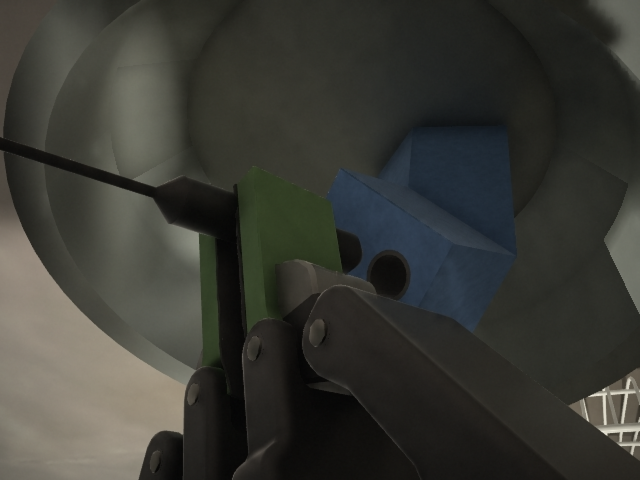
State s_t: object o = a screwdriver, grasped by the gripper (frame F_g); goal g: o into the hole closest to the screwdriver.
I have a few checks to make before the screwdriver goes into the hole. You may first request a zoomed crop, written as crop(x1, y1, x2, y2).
crop(280, 190, 430, 340)
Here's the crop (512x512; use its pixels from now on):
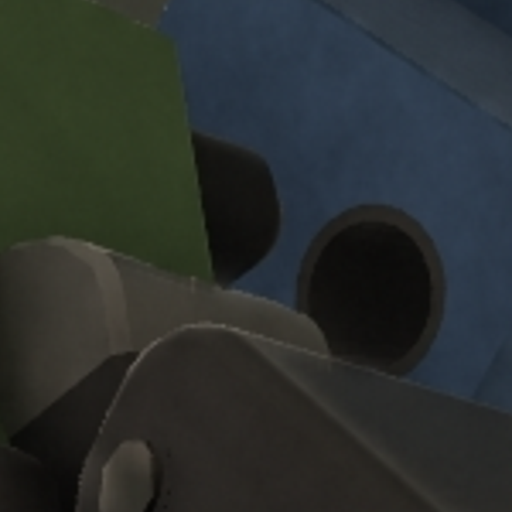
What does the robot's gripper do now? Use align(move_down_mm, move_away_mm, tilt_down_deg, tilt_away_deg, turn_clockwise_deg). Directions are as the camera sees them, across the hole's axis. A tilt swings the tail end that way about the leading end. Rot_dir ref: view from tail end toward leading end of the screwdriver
align(4.1, 0.9, 8, -14, 0)
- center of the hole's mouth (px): (368, 295)
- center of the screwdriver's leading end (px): (257, 227)
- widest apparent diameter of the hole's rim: 152 px
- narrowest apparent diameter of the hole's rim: 123 px
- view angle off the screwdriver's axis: 53.6°
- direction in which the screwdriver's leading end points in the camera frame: [0.80, 0.26, 0.55]
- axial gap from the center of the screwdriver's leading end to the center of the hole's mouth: 16.3 mm
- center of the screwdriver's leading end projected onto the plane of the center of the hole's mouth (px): (383, 245)
